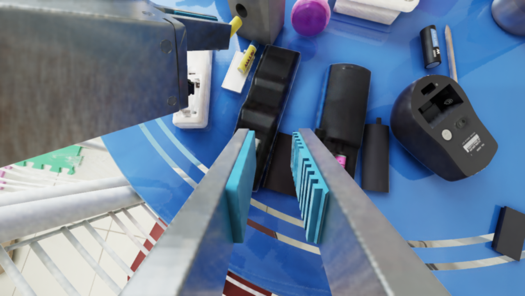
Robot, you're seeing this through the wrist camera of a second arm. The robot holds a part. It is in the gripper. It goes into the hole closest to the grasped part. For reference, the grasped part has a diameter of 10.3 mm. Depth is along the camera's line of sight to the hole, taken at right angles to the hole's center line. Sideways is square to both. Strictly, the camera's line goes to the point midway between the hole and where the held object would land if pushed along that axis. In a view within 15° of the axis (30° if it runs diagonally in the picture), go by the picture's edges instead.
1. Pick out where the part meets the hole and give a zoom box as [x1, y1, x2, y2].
[190, 0, 290, 100]
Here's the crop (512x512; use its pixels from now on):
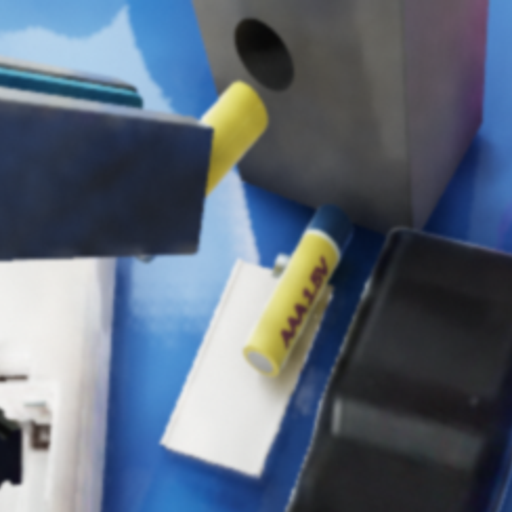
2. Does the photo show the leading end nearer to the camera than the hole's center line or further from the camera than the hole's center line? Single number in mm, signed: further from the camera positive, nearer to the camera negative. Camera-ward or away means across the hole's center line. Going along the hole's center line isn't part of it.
+3.1
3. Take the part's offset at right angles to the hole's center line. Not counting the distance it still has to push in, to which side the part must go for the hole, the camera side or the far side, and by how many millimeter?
To the camera side, 3.1 mm.
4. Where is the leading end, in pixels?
x=250, y=106
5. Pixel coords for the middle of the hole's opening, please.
x=264, y=56
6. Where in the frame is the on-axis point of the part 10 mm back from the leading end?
x=223, y=136
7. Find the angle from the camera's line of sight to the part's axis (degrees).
56
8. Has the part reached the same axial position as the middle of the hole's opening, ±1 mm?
no
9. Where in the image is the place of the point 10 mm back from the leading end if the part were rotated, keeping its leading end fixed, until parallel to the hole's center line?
x=228, y=140
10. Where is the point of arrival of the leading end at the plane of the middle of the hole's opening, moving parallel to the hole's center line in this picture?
x=268, y=75
